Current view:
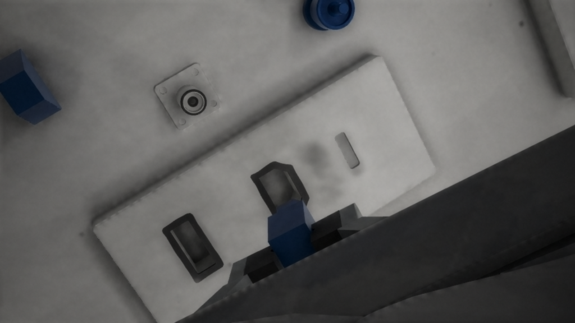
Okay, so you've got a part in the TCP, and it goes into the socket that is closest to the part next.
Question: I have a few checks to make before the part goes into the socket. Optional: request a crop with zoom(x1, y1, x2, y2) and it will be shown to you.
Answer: zoom(240, 130, 380, 270)
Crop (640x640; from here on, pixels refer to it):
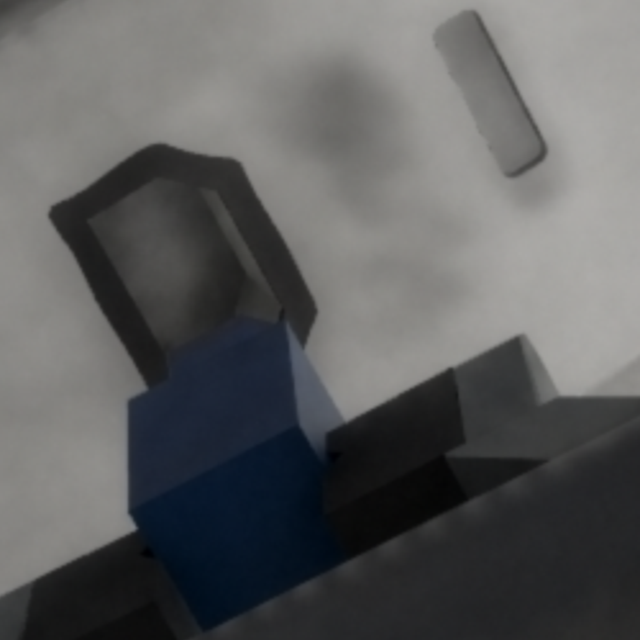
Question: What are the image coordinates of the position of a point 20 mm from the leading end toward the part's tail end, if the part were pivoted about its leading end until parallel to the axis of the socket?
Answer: (358, 517)
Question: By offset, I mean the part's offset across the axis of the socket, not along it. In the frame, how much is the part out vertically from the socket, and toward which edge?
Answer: 3.9 mm, toward the bottom edge
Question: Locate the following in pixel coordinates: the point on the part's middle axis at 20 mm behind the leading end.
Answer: (288, 551)
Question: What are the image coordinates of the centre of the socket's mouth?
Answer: (197, 285)
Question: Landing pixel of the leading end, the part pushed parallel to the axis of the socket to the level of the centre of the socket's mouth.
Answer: (194, 334)
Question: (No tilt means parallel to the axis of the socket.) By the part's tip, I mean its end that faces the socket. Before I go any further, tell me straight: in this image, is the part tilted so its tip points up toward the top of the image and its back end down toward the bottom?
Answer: Yes
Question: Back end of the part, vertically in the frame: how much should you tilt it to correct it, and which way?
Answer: 6°, up
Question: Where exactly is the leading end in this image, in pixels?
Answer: (274, 423)
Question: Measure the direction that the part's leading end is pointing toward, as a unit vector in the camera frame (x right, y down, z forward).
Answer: [-0.03, -0.32, 0.95]
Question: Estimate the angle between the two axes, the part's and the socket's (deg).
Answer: 14°
